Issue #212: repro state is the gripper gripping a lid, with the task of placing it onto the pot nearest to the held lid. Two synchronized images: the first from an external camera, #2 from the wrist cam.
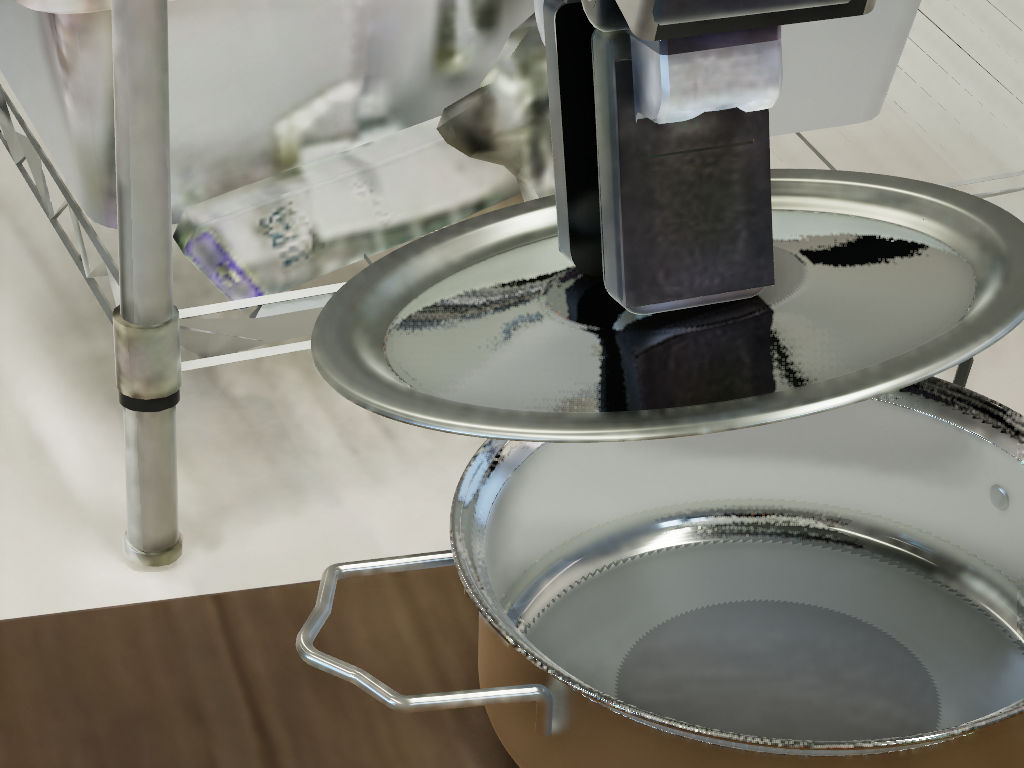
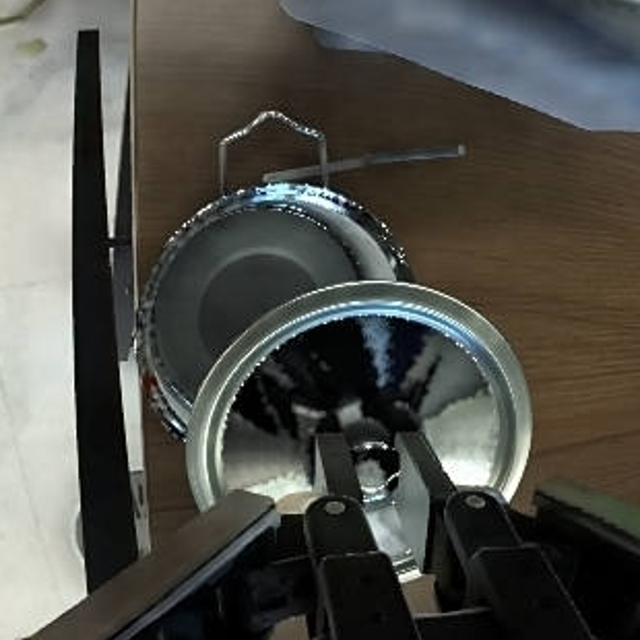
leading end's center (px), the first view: (678, 312)
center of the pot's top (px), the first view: (792, 530)
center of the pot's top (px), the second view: (287, 336)
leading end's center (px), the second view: (364, 451)
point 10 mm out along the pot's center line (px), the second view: (296, 343)
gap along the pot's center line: 45.3 mm
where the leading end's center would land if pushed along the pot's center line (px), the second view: (310, 400)
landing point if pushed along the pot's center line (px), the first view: (659, 586)

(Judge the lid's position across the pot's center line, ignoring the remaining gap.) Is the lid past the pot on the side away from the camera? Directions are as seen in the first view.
No

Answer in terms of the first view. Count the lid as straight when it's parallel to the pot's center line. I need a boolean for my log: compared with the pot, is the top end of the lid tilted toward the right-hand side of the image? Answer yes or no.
no

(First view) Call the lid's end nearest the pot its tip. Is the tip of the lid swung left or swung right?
It's swung right.

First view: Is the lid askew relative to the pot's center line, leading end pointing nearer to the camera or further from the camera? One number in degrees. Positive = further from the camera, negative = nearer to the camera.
-11

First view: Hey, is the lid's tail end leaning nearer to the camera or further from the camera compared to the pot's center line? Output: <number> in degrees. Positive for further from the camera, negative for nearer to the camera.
11

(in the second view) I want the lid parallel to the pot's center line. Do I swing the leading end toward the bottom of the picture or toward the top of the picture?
down
